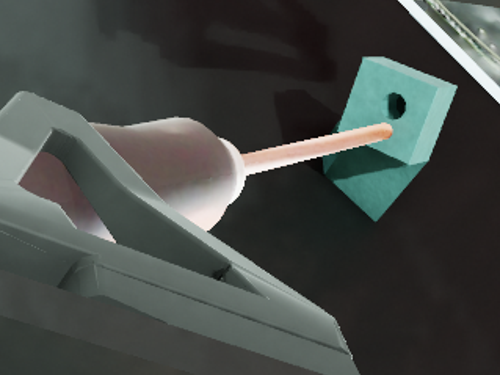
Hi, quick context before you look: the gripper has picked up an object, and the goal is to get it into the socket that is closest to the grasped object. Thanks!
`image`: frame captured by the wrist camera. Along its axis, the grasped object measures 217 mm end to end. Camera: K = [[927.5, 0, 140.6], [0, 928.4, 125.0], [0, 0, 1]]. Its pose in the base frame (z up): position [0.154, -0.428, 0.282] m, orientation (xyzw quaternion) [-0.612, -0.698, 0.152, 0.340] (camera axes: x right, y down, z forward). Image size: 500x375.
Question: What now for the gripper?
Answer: Shift the object 8.3 mm up in the image and 2.3 mm toward the camera. Then slide it straight in.

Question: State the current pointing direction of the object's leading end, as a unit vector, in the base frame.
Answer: [-0.58, 0.73, -0.35]

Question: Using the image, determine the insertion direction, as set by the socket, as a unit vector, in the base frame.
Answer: [-0.57, 0.74, -0.34]
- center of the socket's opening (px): (393, 106)
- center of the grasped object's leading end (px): (384, 131)
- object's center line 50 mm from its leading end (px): (319, 142)
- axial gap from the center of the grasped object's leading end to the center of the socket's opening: 4.9 mm
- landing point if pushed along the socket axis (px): (390, 130)
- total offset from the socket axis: 8.6 mm
